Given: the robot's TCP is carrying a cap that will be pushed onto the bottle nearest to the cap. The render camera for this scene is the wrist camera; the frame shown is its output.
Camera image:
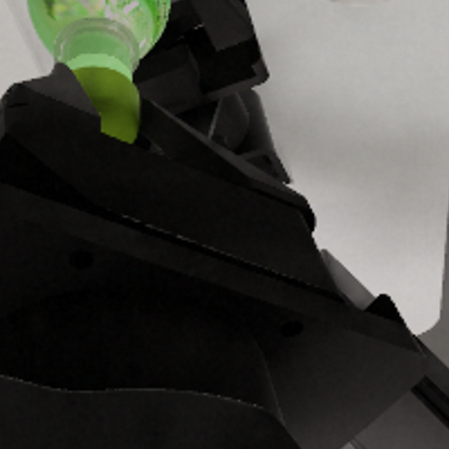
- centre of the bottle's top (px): (95,81)
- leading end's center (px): (95,100)
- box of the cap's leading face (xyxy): [51, 66, 139, 131]
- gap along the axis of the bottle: 7 mm
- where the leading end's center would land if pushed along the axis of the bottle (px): (96,86)
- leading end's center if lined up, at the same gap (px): (94,95)
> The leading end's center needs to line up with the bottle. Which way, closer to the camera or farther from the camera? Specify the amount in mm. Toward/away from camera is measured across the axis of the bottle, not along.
2 mm closer
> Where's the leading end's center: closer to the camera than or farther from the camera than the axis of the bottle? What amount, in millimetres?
2 mm farther
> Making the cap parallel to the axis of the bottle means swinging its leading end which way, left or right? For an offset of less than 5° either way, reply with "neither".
neither
